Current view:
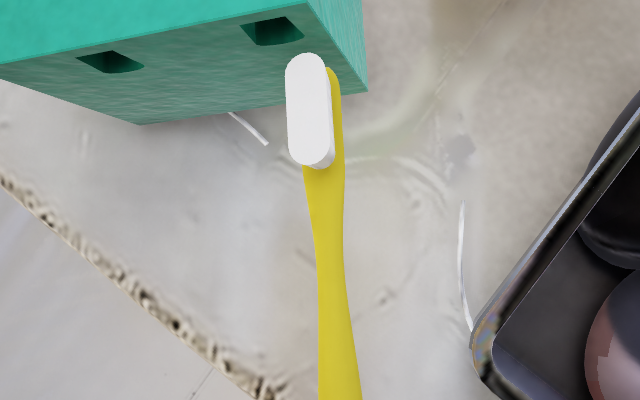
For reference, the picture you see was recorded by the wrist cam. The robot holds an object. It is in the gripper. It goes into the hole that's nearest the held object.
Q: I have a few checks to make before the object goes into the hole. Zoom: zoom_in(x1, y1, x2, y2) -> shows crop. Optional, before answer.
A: zoom_in(140, 0, 430, 290)
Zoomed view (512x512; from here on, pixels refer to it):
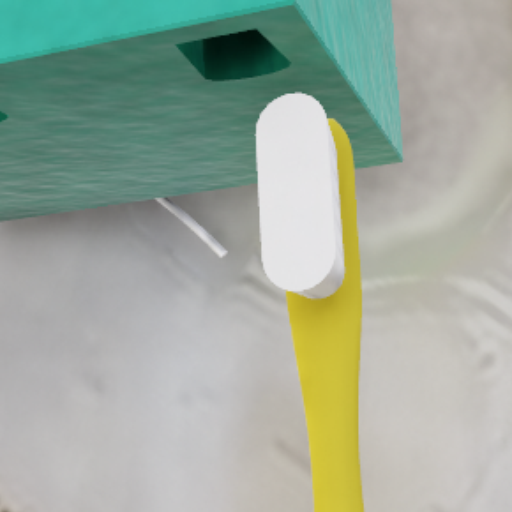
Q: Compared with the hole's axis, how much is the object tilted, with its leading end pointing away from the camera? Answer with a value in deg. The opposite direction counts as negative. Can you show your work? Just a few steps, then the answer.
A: If it were straight, the object would be seen about 70° from end-on
It's seen about 63° from end-on
Its rear end leans 70 - 63 = 7° towards the camera, so its leading end points away from the camera
=> 7
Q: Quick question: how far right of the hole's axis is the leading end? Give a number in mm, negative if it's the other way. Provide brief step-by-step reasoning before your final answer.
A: Leading end at x=302, y=109, hole at x=235, y=58
Gap along the axis ≈ 8.6 mm
Pushed straight in, it lands at x=299, y=55
Its miss has a component of 63.8 px right
Scale that way ≈ 6.59 px/mm
Offset = 63.8 / 6.59 = 9.7 mm
=> 9.7
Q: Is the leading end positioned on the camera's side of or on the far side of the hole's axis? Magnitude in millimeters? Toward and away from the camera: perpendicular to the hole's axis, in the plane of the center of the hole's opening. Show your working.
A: Leading end at x=302, y=109, hole at x=235, y=58
Gap along the axis ≈ 8.6 mm
Pushed straight in, it lands at x=299, y=55
Its miss has a component of 0.2 px away from the camera
Scale that way ≈ 2.75 px/mm
Offset = 0.2 / 2.75 = 0.1 mm
=> 0.1 mm to the far side
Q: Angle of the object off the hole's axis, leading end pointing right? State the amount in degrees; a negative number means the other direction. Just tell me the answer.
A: 1
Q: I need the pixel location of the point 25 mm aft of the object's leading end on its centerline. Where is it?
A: x=312, y=267
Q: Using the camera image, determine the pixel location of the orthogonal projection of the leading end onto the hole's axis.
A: x=238, y=112
